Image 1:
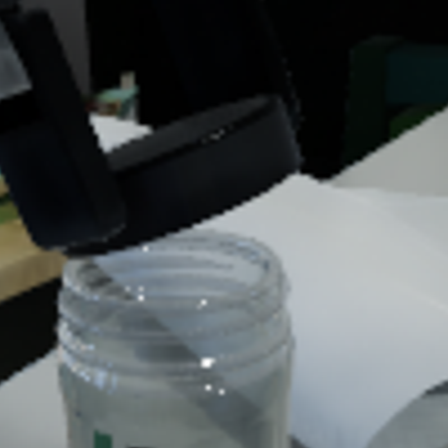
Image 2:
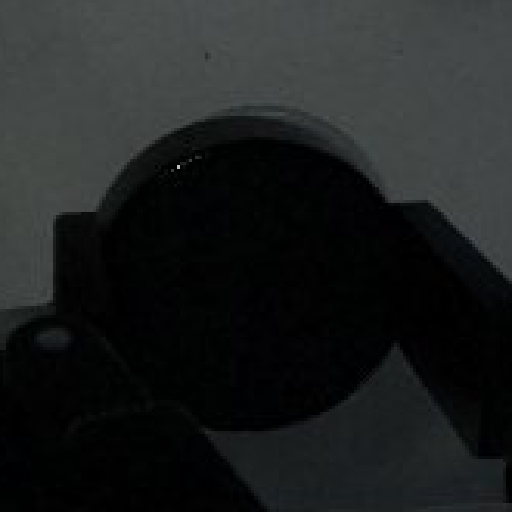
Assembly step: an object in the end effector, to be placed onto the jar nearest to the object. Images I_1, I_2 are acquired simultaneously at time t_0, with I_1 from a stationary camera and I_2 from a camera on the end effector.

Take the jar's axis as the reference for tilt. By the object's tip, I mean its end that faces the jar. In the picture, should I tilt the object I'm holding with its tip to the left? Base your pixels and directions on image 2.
No
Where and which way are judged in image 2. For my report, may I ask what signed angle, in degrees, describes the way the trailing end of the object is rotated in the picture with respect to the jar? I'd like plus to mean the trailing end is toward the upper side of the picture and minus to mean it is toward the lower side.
-19°
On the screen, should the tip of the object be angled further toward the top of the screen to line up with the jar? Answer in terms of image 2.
No
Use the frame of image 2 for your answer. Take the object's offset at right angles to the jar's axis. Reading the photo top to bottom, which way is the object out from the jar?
Toward the bottom
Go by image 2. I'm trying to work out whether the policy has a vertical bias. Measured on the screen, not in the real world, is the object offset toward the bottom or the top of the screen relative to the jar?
Bottom
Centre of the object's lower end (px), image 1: (180, 207)
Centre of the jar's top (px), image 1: (172, 263)
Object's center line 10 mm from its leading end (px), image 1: (161, 157)
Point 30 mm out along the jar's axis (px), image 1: (166, 102)
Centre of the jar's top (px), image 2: (268, 235)
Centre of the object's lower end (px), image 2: (235, 258)
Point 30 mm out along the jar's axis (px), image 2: (290, 251)
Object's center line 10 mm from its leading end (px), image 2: (248, 285)
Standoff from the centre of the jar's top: 8.8 mm
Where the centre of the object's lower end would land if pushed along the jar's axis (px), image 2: (232, 253)
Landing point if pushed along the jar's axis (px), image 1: (181, 250)
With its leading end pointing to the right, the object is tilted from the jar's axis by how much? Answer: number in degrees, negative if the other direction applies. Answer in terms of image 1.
19
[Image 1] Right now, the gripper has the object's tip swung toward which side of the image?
Right
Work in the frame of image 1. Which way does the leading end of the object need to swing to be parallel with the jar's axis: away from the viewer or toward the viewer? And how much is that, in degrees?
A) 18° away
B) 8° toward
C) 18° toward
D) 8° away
D
